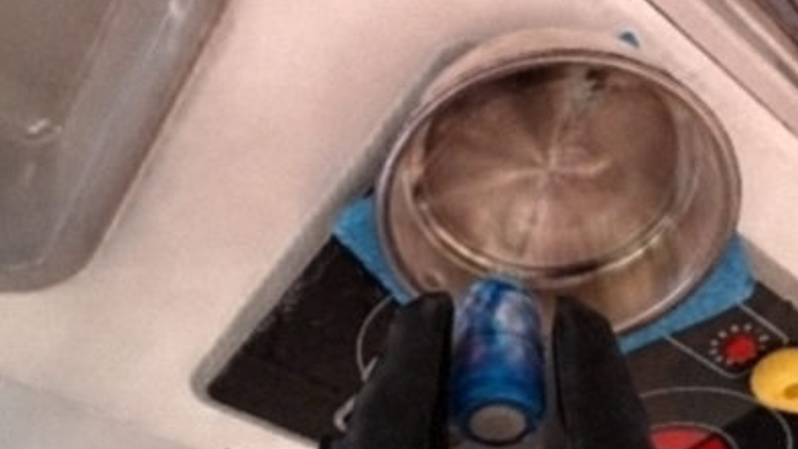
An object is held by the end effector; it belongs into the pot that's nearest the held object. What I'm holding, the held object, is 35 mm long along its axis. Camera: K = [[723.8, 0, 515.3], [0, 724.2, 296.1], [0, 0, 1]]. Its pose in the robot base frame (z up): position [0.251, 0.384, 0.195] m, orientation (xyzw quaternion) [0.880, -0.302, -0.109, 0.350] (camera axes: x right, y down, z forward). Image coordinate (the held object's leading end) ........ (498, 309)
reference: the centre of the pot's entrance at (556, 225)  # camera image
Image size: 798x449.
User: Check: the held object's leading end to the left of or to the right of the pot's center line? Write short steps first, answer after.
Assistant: Leading end at (498, 309), pot at (556, 225)
Gap along the axis ≈ 26.2 mm
Pushed straight in, it lands at (497, 243)
Its miss has a component of 59.5 px to the left
Scale that way ≈ 3.68 px/mm
Offset = 59.5 / 3.68 = 16.2 mm
Final answer: left

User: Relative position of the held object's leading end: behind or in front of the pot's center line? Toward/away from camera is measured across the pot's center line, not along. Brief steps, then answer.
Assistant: Leading end at (498, 309), pot at (556, 225)
Gap along the axis ≈ 26.2 mm
Pushed straight in, it lands at (497, 243)
Its miss has a component of 15.0 px away from the viewer
Scale that way ≈ 2.91 px/mm
Offset = 15.0 / 2.91 = 5.2 mm
Final answer: behind

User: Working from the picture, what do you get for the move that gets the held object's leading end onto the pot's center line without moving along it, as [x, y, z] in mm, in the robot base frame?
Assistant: [16.2, -4.9, 0.0]

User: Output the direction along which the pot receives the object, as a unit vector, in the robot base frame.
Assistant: [0.00, 0.00, -1.00]

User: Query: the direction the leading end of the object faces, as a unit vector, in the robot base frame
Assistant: [0.01, 0.01, -1.00]

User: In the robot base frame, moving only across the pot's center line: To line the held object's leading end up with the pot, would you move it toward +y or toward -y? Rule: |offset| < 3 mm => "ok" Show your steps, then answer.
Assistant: Move to the right ≈ 16.2 mm, along [0.82, -0.57, 0.00]
Move away from the viewer ≈ -5.2 mm, along [-0.57, -0.82, 0.00]
y: 16.2 × -0.57 + -5.2 × -0.82 = -5.0 mm
Final answer: -y

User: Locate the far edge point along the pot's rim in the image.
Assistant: (558, 342)

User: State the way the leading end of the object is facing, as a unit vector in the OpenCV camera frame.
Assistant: [-0.01, -0.69, 0.72]
